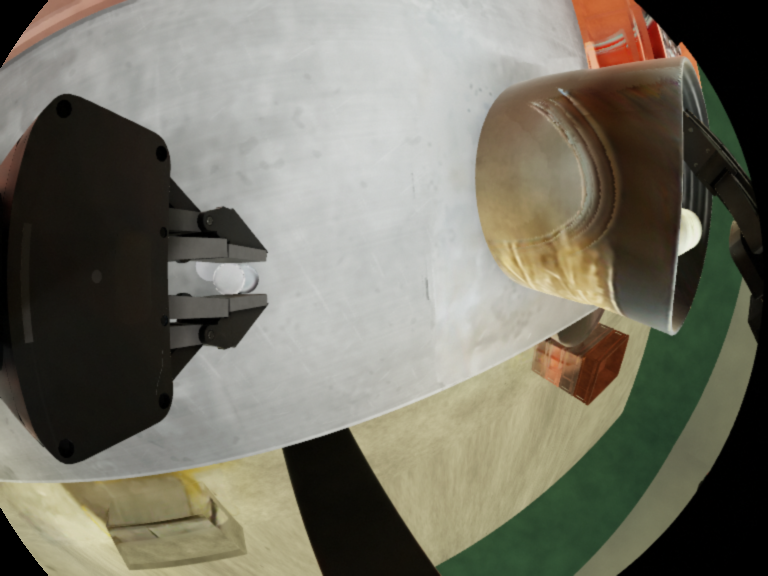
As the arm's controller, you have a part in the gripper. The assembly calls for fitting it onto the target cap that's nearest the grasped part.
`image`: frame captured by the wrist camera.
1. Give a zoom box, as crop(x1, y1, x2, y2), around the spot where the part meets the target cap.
crop(170, 230, 270, 330)
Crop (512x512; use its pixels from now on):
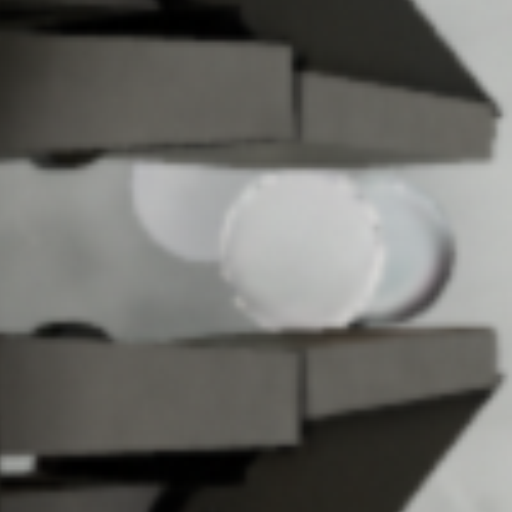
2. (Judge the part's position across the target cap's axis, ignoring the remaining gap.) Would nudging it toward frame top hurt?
Yes
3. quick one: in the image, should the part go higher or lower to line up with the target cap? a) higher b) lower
b
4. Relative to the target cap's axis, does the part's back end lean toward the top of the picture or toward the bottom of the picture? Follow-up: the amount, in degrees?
Unclear from this view: somewhere between 36 degrees up and 5 degrees up. I'd look again from closer, or from another side.
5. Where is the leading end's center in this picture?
[303, 250]
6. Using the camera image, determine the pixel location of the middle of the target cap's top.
[380, 254]
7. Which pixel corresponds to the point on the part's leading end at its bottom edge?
[315, 335]
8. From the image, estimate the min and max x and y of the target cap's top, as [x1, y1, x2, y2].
[305, 179, 454, 328]
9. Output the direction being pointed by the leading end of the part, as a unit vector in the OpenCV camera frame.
[-0.47, -0.06, 0.88]
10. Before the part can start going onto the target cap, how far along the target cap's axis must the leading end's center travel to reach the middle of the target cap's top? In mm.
Hard to tell from nearly end-on: about 4 to 25 mm. A side view would settle it.
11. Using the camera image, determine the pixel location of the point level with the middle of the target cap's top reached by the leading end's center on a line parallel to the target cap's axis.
[312, 213]
